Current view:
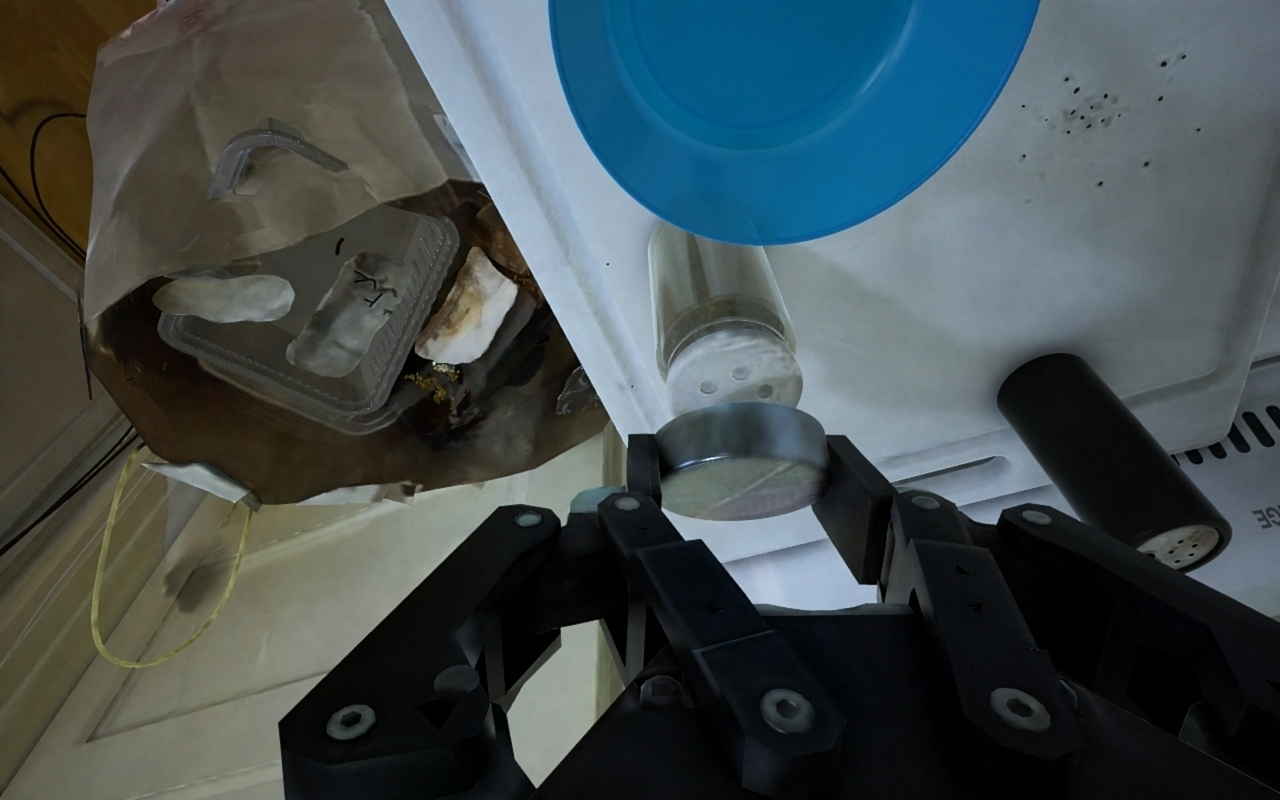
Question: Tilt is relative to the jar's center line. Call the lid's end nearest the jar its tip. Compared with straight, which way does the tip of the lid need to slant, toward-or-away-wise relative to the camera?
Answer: Away from the camera
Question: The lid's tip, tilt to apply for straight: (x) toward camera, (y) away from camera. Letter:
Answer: y
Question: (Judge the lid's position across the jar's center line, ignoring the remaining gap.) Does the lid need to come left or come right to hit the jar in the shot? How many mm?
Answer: Right, 2.2 mm
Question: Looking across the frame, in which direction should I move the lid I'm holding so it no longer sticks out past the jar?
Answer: To the right.
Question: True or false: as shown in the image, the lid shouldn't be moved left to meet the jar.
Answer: True
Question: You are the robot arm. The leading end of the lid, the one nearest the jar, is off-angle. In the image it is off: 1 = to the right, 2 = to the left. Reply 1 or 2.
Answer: 1
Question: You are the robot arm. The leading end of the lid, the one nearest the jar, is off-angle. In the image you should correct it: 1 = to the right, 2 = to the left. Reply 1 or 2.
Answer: 2
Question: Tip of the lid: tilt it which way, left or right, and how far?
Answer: 6° to the left
